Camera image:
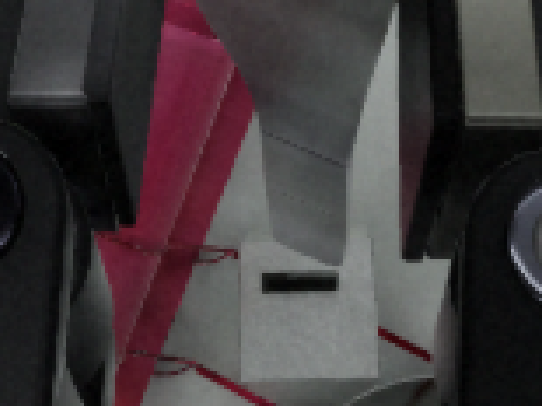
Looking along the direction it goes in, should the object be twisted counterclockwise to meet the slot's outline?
Yes.
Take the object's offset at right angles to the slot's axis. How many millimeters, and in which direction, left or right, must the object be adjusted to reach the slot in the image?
2.0 mm, left
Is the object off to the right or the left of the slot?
It's off to the right.
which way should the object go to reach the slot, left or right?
left
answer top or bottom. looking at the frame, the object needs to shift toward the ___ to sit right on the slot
bottom
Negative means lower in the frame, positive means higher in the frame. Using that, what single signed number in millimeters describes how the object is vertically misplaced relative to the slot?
+5.5 mm
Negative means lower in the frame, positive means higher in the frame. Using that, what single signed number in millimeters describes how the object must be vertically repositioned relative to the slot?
-5.5 mm
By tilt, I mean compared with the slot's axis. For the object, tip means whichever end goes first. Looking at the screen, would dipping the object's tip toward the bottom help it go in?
No
